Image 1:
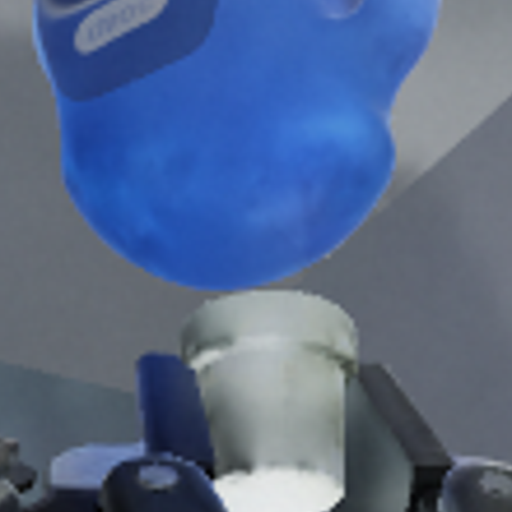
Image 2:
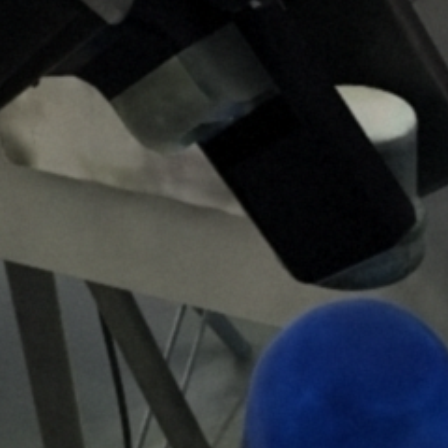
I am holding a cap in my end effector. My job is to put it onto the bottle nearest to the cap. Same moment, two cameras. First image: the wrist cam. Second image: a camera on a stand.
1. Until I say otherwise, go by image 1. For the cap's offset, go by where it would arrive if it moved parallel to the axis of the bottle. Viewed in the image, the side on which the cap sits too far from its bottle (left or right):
Right
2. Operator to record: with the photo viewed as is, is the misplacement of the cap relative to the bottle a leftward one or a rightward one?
Rightward
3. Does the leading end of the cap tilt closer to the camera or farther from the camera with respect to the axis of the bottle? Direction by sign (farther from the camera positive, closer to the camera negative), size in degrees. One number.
-1
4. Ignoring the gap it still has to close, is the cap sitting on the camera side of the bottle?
Yes
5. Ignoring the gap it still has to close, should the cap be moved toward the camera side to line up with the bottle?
No
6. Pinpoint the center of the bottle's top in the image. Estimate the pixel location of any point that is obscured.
[248, 263]
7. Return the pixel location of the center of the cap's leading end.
[265, 335]
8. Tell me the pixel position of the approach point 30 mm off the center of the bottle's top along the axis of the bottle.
[260, 444]
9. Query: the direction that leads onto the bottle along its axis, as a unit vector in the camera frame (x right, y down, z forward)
[0.06, -0.88, 0.47]
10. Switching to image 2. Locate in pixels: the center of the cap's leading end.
[349, 247]
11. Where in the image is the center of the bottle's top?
[366, 327]
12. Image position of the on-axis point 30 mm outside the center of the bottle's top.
[371, 175]
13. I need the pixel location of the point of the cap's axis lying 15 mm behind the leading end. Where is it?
[351, 168]
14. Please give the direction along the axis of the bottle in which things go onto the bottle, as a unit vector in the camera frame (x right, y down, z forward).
[-0.08, 0.80, 0.59]
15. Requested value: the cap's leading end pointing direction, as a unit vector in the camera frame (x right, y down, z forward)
[-0.09, 0.79, 0.60]
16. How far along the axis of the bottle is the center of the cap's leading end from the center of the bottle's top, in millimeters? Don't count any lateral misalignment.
14.8 mm
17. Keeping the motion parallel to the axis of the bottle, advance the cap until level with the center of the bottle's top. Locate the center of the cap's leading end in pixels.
[347, 318]
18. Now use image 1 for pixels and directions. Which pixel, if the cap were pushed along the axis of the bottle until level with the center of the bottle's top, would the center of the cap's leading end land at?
[258, 249]
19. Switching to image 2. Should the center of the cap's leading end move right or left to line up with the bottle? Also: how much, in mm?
3.3 mm right
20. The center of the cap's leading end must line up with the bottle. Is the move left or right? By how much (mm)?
3.3 mm right
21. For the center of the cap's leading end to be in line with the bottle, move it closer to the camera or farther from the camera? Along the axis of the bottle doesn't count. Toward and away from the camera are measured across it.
Closer
